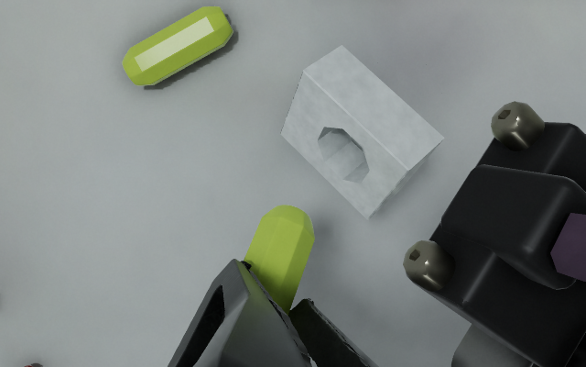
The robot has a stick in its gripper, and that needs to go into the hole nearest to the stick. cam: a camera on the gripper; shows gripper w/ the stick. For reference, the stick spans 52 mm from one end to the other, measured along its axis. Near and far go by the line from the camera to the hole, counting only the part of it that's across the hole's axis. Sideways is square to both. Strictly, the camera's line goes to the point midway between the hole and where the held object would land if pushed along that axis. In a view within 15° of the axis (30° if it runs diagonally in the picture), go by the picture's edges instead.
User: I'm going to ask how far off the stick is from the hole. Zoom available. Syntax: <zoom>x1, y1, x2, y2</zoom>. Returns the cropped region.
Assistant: <zoom>150, 97, 420, 367</zoom>
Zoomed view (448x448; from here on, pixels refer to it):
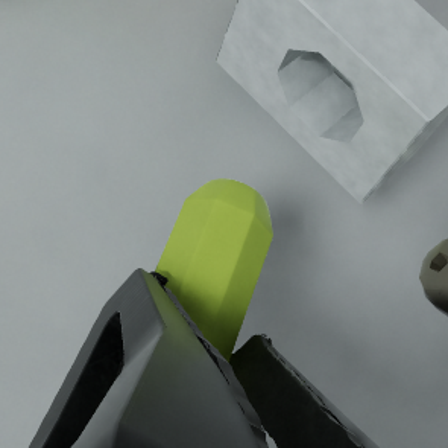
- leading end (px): [236, 196]
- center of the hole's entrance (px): [319, 96]
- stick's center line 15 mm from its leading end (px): [211, 260]
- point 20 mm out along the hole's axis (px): [258, 145]
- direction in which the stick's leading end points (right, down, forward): [0.32, -0.79, 0.52]
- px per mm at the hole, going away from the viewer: 2.6
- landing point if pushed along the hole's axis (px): [337, 112]
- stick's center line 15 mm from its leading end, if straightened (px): [183, 240]
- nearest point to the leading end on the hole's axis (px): [218, 177]
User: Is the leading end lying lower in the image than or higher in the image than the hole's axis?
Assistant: lower
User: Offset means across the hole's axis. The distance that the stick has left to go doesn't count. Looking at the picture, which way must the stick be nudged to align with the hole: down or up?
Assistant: Up
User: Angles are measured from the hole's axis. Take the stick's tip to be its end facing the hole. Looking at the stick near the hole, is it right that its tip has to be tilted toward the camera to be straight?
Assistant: Yes
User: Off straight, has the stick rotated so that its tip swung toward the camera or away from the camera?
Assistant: Away from the camera
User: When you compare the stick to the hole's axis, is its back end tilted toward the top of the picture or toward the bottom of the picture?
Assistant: down
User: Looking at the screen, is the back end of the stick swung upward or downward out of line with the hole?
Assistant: downward
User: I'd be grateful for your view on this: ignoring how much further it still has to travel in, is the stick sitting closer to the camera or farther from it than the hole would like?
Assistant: closer
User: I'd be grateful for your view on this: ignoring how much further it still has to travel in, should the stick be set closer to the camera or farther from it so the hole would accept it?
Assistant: farther
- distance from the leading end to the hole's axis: 5 mm
